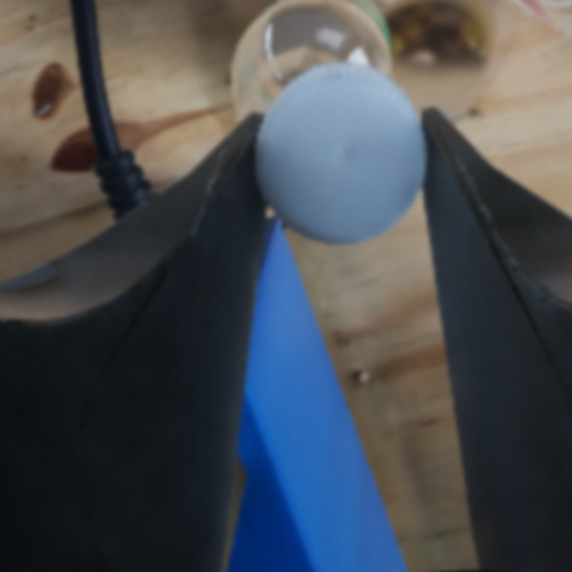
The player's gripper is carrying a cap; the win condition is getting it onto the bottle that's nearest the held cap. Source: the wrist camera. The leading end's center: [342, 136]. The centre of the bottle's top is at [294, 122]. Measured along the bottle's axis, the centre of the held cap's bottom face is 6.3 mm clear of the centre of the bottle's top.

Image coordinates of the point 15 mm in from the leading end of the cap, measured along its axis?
[341, 151]

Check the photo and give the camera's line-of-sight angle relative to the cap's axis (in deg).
11.0

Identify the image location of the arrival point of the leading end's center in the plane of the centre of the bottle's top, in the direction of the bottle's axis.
[343, 127]

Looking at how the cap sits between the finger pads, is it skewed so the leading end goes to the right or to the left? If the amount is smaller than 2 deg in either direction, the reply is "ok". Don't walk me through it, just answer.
ok

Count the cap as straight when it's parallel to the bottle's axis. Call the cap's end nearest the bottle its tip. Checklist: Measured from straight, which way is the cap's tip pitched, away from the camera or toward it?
The tip is pitched 7.2° away from the camera.

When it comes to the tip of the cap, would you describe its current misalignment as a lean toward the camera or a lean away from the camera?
Away
